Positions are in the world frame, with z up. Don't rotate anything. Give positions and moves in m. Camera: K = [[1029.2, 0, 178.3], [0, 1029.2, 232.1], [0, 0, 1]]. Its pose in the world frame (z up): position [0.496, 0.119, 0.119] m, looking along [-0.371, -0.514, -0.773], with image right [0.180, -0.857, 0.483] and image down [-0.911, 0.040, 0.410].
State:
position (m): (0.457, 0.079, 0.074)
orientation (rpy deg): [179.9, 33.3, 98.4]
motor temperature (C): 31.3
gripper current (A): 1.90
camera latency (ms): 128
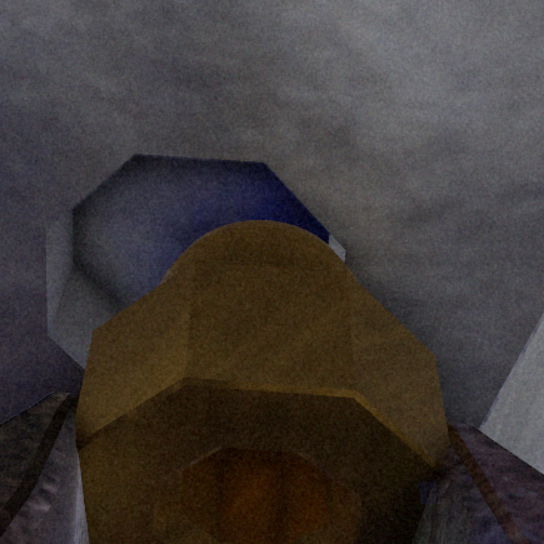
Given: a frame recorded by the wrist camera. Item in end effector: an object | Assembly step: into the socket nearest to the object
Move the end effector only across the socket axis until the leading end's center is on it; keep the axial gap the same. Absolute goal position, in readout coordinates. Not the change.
(0.454, 0.083, 0.071)

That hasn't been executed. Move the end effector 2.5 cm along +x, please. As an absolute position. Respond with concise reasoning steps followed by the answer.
Now at (0.457, 0.079, 0.074)
Move by (0.025, 0.000, 0.000)
x: 0.457 + 0.025 = 0.482
y: 0.079 + 0.000 = 0.079
z: 0.074 + 0.000 = 0.074
So: (0.482, 0.079, 0.074)
